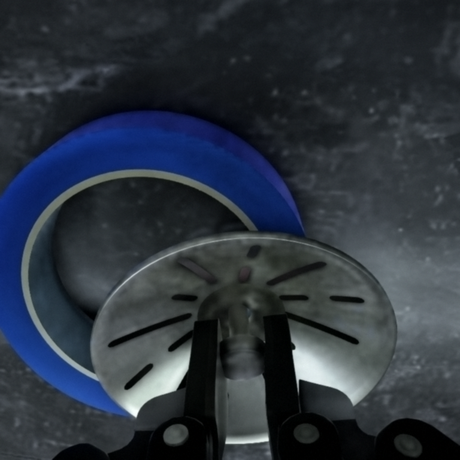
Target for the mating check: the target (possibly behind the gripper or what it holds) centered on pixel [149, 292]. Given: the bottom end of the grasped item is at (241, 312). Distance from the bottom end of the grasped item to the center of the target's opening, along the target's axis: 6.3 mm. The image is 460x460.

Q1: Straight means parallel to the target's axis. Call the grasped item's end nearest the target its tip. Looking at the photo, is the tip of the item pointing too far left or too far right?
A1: It's pointing too far left.
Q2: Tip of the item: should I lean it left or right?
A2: Right.
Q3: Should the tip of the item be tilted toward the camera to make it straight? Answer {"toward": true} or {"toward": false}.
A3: {"toward": false}
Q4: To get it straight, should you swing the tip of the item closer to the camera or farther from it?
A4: farther
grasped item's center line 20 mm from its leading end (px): (245, 364)
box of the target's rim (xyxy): [29, 176, 269, 388]
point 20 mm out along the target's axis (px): (137, 327)
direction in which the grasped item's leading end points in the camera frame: [-0.04, -0.58, 0.81]
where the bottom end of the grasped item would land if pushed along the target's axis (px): (241, 302)
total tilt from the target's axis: 13°
